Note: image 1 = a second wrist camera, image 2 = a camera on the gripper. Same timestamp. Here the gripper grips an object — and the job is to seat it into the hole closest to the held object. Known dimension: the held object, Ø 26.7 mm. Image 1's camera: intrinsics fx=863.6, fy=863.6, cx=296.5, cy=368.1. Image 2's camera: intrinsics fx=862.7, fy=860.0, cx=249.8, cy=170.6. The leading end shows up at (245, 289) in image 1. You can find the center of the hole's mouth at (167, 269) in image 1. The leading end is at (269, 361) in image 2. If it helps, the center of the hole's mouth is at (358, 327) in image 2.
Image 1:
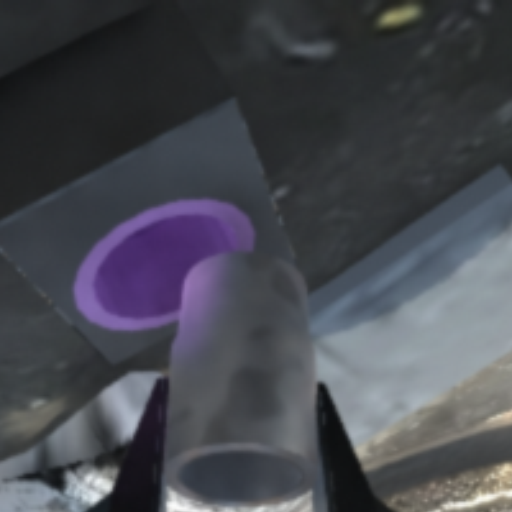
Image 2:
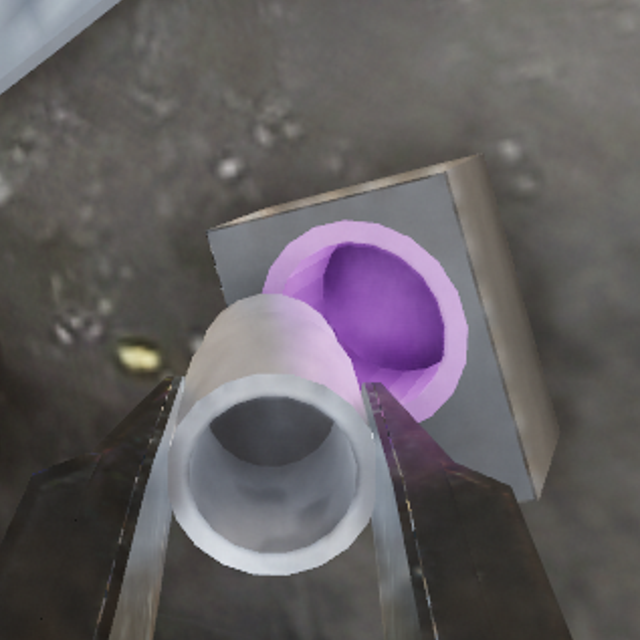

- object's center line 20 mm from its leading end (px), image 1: (243, 377)
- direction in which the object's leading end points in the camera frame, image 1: [-0.01, -0.85, 0.52]
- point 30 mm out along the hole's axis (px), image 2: (290, 385)
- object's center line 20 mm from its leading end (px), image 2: (271, 409)
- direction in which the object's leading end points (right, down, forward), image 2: [0.01, -0.14, 0.99]
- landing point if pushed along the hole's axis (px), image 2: (299, 339)
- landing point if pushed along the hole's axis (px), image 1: (218, 241)
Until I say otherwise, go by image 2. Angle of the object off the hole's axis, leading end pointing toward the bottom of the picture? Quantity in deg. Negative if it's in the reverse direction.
-0.4
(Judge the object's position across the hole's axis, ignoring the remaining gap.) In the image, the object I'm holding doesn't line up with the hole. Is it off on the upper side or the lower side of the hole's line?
lower
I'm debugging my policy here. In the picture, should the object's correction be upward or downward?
Upward
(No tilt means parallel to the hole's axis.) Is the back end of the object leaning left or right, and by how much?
Right, 25.4°
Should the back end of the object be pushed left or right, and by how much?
Left, 25.4°
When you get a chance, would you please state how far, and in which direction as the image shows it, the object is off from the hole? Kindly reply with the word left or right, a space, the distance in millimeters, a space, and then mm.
left 11 mm
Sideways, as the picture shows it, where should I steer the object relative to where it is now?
Further right
